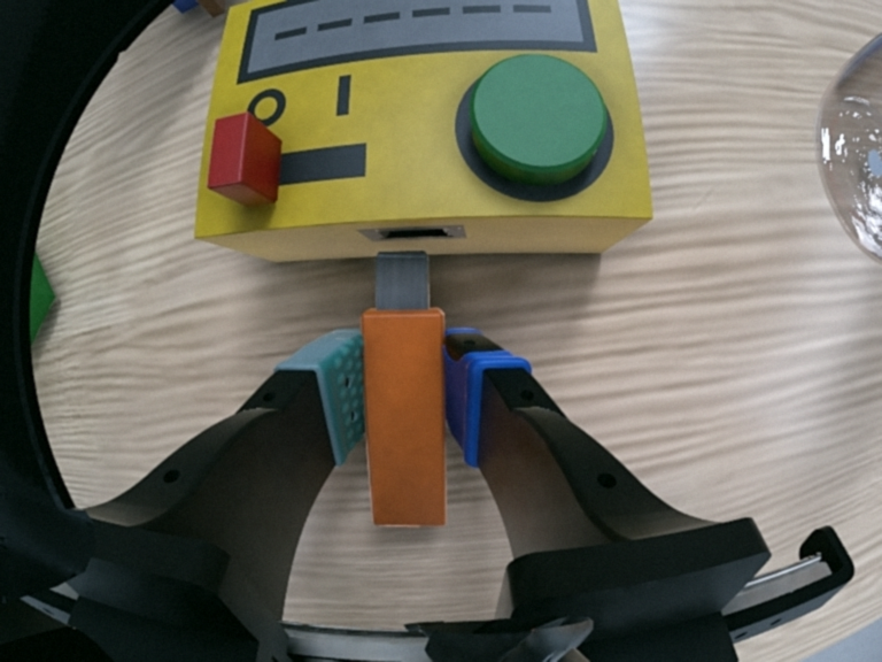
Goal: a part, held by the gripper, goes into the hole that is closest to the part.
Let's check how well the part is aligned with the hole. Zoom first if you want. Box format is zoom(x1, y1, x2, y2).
zoom(270, 200, 520, 450)
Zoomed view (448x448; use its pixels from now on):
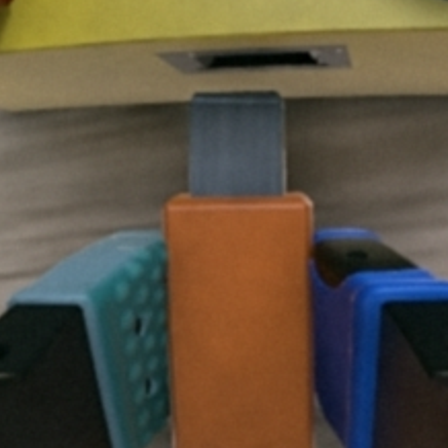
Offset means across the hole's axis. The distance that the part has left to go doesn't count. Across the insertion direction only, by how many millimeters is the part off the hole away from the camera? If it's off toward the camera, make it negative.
+4 mm
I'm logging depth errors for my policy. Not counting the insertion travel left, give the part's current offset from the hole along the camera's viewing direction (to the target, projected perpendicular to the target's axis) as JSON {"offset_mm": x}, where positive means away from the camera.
{"offset_mm": 4}
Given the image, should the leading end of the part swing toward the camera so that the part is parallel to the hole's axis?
No
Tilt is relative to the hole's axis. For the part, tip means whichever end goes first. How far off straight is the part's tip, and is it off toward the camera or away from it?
7°, toward the camera
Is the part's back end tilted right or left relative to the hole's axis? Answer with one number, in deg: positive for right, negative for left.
+1
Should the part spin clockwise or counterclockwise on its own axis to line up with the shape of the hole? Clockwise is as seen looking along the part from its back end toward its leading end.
Counterclockwise
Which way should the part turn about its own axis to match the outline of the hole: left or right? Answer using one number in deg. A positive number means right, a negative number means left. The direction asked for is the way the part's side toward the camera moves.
-6
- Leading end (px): (236, 91)
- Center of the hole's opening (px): (258, 60)
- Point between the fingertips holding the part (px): (246, 263)
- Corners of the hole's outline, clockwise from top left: (196, 56), (310, 51), (316, 64), (210, 68)
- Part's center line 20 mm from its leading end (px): (239, 239)
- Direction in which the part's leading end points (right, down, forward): [-0.01, -0.99, -0.14]
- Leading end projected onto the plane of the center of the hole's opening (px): (236, 66)
